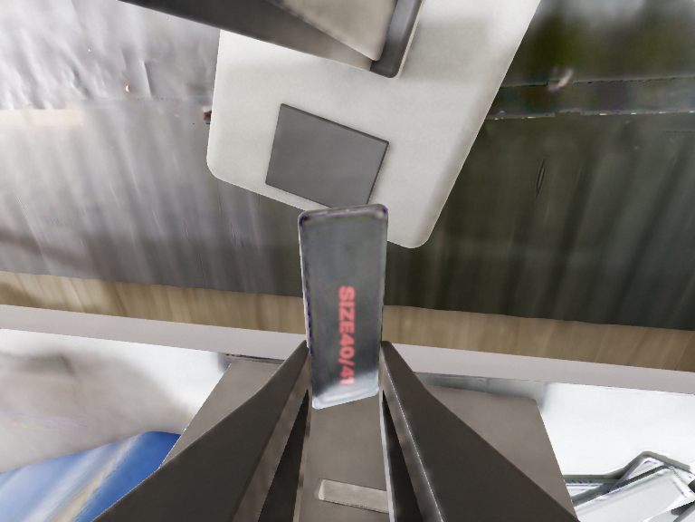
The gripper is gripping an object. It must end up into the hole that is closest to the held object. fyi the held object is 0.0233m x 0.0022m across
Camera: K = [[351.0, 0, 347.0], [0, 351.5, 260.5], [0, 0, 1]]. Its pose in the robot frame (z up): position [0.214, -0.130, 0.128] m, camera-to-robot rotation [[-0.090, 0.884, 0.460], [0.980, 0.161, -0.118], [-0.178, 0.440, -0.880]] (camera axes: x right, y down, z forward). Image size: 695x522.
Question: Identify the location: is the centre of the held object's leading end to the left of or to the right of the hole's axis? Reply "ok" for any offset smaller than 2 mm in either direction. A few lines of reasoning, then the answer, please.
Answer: Leading end at (346, 400), hole at (359, 496)
Gap along the axis ≈ 33.0 mm
Pushed straight in, it lands at (346, 463)
Its miss has a component of 12.1 px to the left
Scale that way ≈ 2.75 px/mm
Offset = 12.1 / 2.75 = 4.4 mm
Answer: left
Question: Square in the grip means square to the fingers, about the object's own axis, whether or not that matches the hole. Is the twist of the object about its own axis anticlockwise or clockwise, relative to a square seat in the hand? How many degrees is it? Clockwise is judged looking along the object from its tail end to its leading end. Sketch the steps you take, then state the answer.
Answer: Across its leading end, its midline runs from (312, 408) to (377, 392)
Square in the fingers, that would run from (312, 400) to (379, 400)
So it's rolled about 17° anticlockwise
Answer: 17° anticlockwise
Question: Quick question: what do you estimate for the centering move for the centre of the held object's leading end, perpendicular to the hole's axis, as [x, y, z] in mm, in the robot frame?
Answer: [-0.6, 6.3, 11.1]
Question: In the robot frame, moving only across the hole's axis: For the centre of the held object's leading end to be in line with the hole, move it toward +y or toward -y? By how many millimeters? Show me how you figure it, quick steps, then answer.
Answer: Move to the right ≈ 4.4 mm, along [-0.10, 0.98, -0.17]
Move further from the camera ≈ -12.0 mm, along [0.02, -0.17, -0.99]
y: 4.4 × 0.98 + -12.0 × -0.17 = 6.4 mm
Answer: 6.4 mm +y
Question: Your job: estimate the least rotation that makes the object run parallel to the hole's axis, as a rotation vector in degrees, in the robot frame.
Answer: [0, -1, 1]
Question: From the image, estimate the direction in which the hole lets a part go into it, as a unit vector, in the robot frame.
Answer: [0.99, 0.10, 0.00]
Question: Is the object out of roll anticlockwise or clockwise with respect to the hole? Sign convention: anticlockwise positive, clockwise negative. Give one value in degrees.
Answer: +27
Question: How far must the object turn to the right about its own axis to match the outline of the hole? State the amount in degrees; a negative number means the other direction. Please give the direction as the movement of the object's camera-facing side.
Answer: -27
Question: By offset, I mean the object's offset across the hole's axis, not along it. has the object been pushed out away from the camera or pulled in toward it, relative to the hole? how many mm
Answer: pushed out away from the camera, 12.0 mm
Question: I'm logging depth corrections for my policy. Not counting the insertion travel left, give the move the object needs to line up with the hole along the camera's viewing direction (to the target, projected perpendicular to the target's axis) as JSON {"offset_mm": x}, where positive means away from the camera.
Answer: {"offset_mm": -12.0}
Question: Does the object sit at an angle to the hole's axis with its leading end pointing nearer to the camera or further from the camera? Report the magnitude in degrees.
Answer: 1° further
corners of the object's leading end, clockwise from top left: (311, 406), (376, 390), (378, 395), (313, 411)
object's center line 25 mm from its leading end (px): (345, 343)
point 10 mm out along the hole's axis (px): (359, 478)
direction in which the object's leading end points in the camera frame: [0.00, 0.88, 0.47]
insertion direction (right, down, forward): [0.01, 0.90, 0.45]
